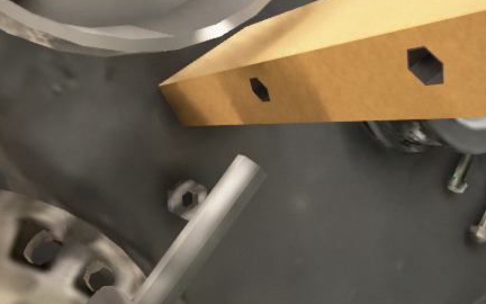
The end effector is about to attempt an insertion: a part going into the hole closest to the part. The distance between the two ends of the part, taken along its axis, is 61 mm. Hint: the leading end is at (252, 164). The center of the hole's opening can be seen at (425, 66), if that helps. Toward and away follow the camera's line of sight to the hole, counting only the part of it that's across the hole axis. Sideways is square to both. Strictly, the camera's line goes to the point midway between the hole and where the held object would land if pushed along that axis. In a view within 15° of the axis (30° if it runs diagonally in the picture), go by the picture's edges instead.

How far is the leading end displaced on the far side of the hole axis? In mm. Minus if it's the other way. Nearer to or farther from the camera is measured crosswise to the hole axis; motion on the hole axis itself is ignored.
2.1
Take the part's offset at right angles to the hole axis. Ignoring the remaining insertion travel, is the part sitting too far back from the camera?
Yes.
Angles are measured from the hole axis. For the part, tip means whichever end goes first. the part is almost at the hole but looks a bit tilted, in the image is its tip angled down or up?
its tip is angled up.
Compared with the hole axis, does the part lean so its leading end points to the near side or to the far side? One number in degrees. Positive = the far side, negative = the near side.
-11
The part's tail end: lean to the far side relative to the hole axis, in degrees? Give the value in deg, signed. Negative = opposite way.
11
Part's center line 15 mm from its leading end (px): (193, 246)
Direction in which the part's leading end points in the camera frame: [0.60, -0.78, 0.16]
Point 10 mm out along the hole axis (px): (384, 98)
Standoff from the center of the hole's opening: 33.6 mm
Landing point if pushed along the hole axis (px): (400, 50)
